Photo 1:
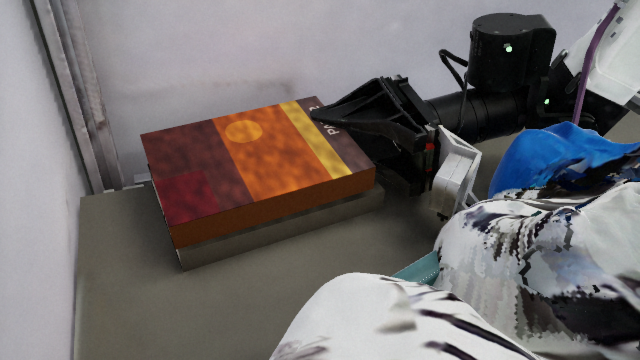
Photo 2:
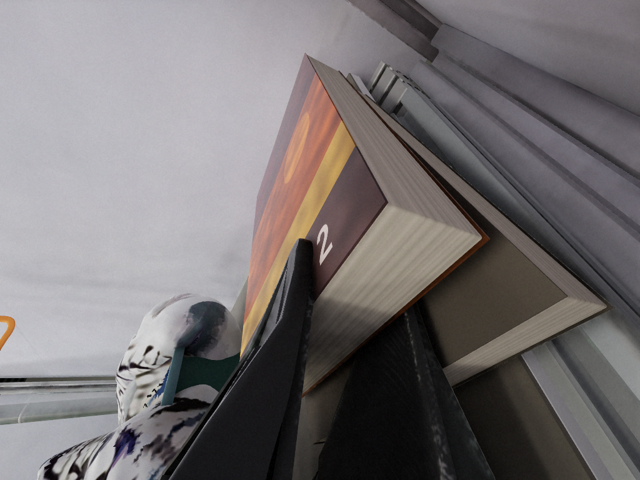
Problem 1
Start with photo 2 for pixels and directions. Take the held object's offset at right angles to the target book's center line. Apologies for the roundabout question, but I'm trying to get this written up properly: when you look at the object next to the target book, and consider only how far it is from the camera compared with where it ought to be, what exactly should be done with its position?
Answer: Move it closer to the camera
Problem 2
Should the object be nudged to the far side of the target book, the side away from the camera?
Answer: No
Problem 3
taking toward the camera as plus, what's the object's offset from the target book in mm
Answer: -5 mm
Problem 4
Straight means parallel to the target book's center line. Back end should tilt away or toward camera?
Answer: toward
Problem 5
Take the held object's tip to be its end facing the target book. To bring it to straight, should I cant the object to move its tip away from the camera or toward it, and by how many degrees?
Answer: Tip away from the camera, 3°
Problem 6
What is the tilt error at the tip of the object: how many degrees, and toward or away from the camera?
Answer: 3° toward the camera
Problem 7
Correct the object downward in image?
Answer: Yes
